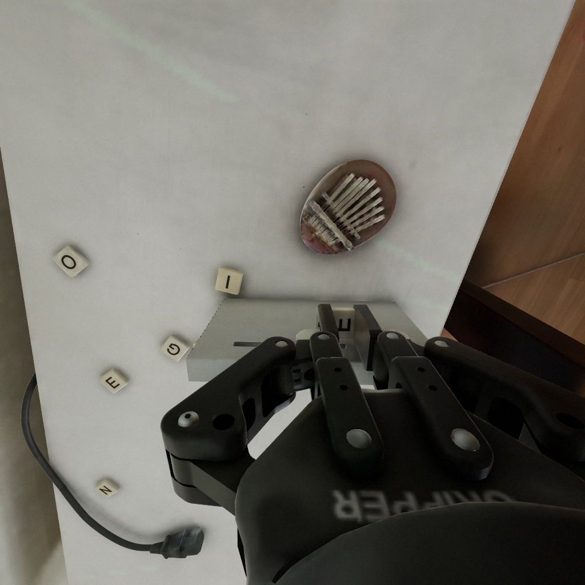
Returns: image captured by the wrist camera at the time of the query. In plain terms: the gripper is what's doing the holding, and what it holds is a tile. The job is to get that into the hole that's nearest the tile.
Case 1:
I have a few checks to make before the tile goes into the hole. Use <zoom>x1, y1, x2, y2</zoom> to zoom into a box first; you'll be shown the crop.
<zoom>300, 270, 410, 380</zoom>
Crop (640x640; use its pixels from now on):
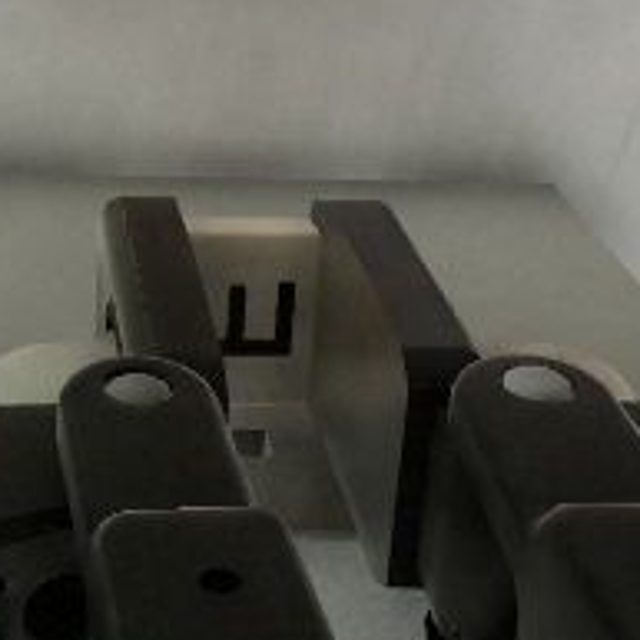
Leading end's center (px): (228, 398)
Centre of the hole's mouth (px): (173, 441)
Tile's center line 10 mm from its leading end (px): (233, 310)
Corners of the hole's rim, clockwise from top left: (75, 426), (266, 429), (274, 457), (78, 453)
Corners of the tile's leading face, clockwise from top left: (133, 387), (316, 387), (325, 409), (137, 409)
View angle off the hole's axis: 59.8°
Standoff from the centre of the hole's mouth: 0.34 cm
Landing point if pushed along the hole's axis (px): (225, 427)
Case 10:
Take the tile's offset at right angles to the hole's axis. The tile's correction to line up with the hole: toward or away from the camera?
Toward
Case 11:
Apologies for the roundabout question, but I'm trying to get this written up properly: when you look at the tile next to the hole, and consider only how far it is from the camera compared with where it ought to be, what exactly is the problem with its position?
It's too far from the camera
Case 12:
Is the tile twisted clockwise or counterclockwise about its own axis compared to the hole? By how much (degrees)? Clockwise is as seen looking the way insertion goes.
0.0°
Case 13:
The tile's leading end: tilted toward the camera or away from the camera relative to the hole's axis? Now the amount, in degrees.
Toward, 0.9°
